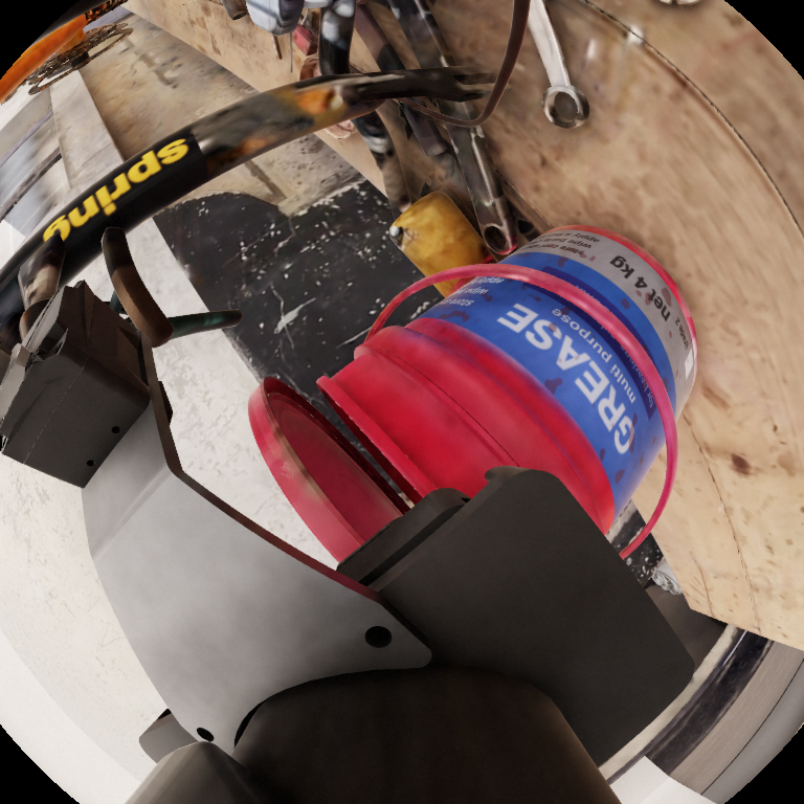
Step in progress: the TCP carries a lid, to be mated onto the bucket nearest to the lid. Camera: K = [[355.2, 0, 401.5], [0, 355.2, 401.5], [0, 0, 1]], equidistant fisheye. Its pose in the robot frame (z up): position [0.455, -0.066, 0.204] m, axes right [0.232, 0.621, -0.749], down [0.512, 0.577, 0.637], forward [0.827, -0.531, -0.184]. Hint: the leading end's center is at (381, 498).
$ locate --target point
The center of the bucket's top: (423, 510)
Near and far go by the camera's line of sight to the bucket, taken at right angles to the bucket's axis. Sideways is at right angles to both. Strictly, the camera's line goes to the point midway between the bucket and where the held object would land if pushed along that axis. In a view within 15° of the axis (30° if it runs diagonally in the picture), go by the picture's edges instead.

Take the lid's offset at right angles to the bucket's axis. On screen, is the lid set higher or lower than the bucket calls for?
higher

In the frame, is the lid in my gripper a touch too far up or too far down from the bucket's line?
up

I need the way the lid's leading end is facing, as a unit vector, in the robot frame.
[-0.09, 0.04, -0.99]

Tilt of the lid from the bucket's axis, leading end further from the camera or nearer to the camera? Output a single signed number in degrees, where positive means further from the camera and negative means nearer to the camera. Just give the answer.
-6

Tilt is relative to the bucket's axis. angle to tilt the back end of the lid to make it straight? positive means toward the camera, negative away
+6°

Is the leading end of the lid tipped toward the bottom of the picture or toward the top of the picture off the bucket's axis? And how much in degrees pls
0°

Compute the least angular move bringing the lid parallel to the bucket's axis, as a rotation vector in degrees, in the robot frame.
[-2, -5, 0]

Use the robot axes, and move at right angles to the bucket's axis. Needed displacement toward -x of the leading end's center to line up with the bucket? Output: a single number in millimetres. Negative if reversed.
2.4

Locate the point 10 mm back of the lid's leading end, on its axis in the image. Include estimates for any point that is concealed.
(369, 508)

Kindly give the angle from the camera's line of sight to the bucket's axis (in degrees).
88°

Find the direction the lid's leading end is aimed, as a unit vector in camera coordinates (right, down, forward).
[0.75, -0.66, 0.08]

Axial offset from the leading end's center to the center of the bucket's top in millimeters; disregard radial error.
15.2 mm

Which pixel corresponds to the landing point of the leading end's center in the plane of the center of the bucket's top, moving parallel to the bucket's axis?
(398, 483)

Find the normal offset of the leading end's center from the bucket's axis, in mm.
25.8 mm
